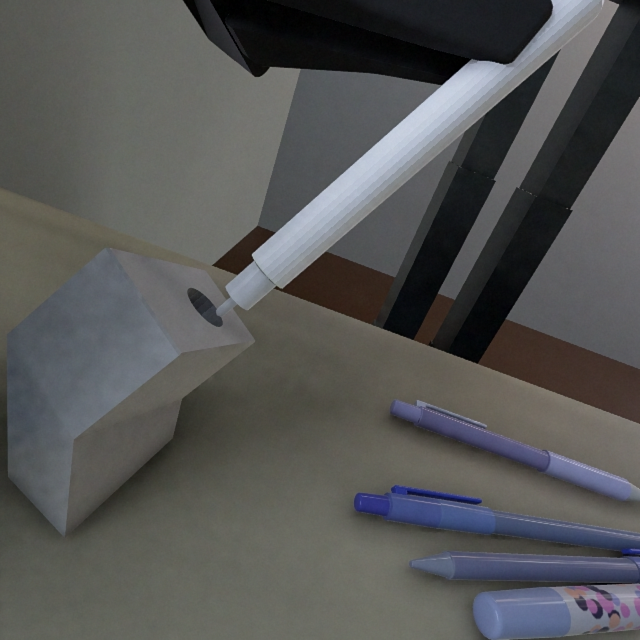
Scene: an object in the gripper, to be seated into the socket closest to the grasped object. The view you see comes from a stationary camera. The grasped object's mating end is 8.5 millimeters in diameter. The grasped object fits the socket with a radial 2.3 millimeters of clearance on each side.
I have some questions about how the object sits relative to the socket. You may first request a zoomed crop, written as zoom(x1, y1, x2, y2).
zoom(160, 200, 330, 370)
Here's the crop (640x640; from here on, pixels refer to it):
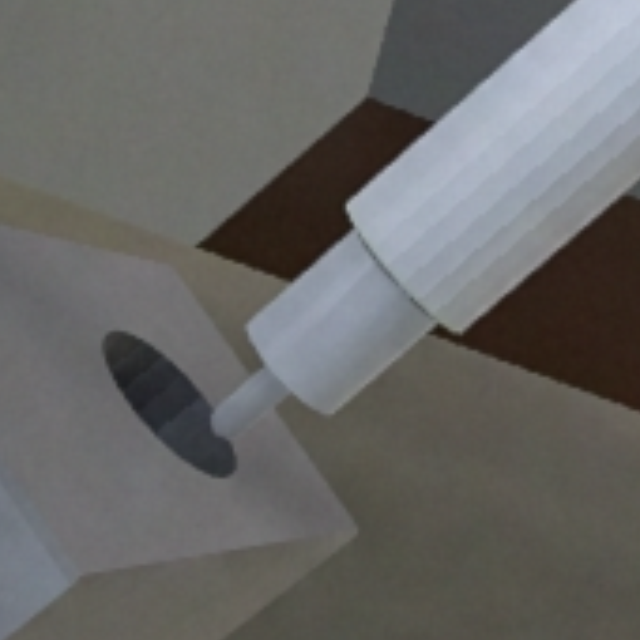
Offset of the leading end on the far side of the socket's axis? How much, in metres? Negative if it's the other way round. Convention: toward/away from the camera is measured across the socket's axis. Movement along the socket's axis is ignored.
-0.0021
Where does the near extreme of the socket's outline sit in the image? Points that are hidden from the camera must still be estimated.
[144, 423]
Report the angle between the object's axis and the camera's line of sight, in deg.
72°
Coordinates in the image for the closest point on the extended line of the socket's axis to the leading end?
[190, 388]
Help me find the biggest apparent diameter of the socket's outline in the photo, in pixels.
189 px
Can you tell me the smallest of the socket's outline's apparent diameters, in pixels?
63 px
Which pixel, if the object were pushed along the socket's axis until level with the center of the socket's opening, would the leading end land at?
[196, 448]
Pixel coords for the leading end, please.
[216, 433]
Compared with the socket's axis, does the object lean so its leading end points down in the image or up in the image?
Down
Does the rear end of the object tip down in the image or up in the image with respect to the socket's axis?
Up
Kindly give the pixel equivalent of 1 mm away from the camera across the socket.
4.8
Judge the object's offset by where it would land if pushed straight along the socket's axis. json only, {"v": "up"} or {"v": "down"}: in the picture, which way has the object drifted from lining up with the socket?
{"v": "down"}
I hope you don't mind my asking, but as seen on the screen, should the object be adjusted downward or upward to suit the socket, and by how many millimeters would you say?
Upward, 3.6 mm
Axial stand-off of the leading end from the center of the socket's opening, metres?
0.0018 m
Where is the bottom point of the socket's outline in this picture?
[232, 475]
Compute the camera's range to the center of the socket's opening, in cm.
11.8 cm
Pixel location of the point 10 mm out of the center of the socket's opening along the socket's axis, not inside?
[276, 318]
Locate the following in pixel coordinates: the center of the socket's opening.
[171, 403]
